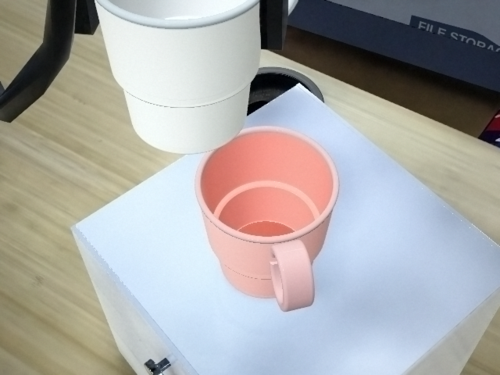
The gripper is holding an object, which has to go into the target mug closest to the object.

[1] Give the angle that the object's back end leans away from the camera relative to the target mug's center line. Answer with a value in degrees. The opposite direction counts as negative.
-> 6.4
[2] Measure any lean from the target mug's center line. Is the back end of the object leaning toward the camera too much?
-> No
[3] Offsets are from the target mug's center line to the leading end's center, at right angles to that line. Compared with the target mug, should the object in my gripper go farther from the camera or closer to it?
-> It should go closer to the camera.
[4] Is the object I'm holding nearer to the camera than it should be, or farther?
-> It's farther than it should be.
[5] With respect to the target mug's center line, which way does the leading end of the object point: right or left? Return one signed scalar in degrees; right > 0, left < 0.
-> -2.1
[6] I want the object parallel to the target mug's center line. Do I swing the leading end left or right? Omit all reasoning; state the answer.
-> right
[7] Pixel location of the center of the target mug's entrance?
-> (266, 179)
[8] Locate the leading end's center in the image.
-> (189, 116)
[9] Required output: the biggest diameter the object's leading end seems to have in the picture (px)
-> 114
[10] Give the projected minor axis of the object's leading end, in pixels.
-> 76
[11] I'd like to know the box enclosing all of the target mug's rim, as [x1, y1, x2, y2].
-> [201, 129, 333, 235]
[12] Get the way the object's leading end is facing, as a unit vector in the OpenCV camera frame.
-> [-0.02, 0.68, 0.73]
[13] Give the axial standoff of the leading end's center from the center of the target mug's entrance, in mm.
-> 27.7
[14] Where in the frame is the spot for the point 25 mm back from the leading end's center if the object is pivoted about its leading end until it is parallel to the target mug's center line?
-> (183, 72)
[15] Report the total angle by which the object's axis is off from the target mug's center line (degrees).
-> 6.8
